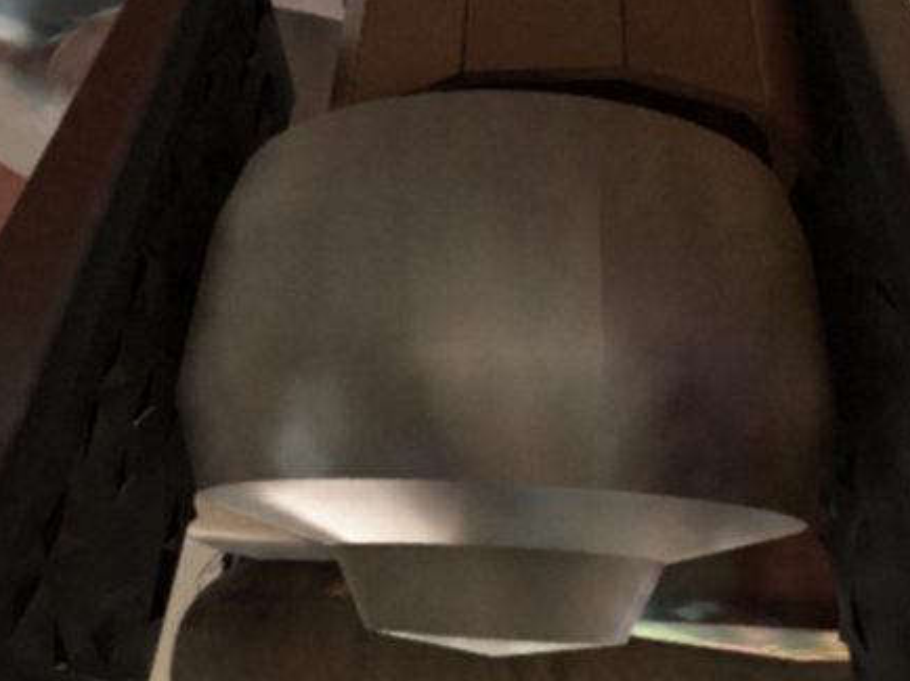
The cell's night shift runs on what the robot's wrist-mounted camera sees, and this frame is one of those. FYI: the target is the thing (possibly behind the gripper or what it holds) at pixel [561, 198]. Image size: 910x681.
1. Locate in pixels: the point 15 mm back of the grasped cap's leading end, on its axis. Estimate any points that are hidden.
(501, 436)
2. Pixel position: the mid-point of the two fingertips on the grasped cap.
(514, 20)
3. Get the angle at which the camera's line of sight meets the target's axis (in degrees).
65
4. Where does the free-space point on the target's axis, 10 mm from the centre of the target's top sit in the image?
(561, 331)
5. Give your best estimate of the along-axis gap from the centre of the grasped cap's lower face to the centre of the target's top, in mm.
1.7
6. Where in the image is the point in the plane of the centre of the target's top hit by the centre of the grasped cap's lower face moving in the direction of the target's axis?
(508, 205)
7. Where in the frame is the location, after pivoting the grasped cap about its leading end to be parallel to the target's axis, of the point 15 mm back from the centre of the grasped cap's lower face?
(500, 436)
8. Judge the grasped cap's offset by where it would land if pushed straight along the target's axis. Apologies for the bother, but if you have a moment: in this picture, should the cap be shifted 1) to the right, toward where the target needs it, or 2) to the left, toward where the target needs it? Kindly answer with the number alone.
1
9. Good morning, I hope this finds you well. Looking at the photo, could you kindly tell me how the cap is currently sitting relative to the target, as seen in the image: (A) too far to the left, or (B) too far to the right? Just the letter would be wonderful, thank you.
A
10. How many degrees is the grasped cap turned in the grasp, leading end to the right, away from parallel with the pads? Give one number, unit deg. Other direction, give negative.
0
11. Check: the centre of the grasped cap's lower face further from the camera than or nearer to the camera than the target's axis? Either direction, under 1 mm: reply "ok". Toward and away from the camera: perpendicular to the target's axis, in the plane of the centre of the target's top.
Further
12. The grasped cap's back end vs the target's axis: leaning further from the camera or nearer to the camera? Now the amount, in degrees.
1 deg further
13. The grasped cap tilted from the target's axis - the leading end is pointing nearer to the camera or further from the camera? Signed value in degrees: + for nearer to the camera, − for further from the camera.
1
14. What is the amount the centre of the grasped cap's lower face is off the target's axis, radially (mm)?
4.3
